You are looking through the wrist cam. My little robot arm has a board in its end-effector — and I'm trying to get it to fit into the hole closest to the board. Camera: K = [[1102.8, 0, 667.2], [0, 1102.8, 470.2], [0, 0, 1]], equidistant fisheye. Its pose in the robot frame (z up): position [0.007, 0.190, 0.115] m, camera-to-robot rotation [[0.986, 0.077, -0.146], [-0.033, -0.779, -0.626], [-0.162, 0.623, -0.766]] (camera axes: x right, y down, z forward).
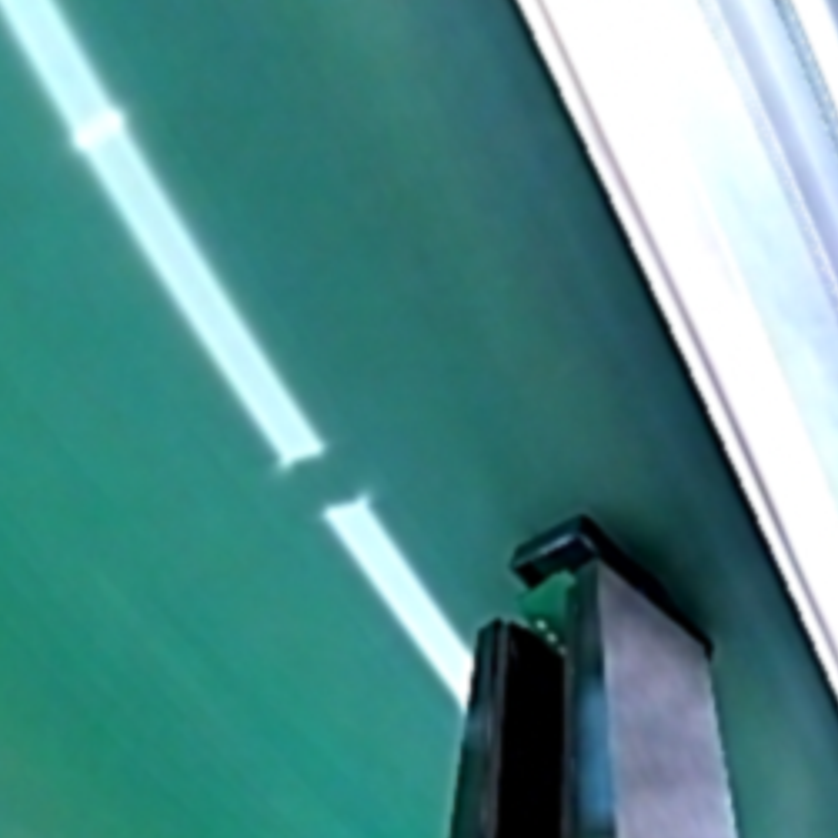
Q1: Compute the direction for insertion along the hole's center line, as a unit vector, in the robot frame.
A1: [0.00, 0.00, -1.00]

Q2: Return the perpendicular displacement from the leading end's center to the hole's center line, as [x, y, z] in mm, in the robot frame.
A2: [-0.1, -0.3, 0.0]

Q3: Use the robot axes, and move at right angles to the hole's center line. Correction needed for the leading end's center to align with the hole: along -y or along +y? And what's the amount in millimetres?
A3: 0.3 mm -y

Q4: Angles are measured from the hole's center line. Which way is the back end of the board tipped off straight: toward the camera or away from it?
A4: The back end is tipped toward the camera.

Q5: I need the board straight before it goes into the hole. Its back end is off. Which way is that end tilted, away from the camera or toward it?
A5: Toward the camera.

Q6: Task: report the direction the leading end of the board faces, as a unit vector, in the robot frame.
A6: [0.01, -0.28, -0.96]
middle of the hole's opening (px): (611, 616)
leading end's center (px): (601, 655)
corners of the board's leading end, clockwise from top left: (513, 599), (569, 565), (687, 708), (630, 737)
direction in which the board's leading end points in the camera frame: [0.17, -0.38, 0.91]
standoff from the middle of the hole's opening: 8.2 mm
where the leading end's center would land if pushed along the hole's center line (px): (611, 615)
